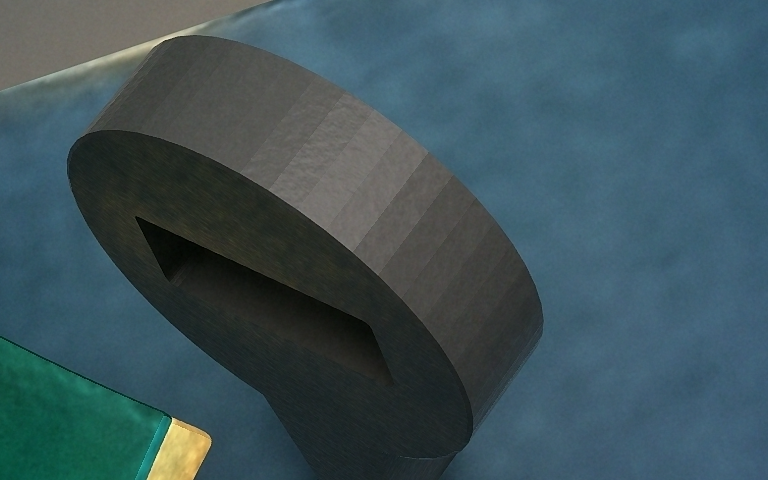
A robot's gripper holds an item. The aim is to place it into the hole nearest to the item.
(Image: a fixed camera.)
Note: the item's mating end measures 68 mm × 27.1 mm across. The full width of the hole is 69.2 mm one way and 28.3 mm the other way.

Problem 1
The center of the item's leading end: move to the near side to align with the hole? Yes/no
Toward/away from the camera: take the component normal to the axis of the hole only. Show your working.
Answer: Leading end at (81, 372), hole at (264, 302)
Gap along the axis ≈ 32.3 mm
Pushed straight in, it lands at (162, 270)
Its miss has a component of 37.3 px to the far side
Scale that way ≈ 1.42 px/mm
Offset = 37.3 / 1.42 = 26.3 mm
=> yes
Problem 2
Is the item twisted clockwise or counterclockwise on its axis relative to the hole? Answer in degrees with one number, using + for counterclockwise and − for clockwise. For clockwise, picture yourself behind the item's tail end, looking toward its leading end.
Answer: -1
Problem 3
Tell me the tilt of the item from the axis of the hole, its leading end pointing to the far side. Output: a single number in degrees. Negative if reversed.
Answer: -15
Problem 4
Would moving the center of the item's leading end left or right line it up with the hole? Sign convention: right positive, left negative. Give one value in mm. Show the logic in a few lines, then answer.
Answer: Leading end at (81, 372), hole at (264, 302)
Gap along the axis ≈ 32.3 mm
Pushed straight in, it lands at (162, 270)
Its miss has a component of 100.3 px left
Scale that way ≈ 4.25 px/mm
Offset = 100.3 / 4.25 = 23.6 mm
=> 23.6
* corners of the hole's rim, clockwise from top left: (133, 214), (370, 323), (398, 391), (167, 282)
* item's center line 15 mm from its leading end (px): (53, 429)
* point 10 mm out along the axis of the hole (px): (239, 334)
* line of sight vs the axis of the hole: 70°
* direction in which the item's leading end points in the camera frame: [0.44, -0.89, 0.12]
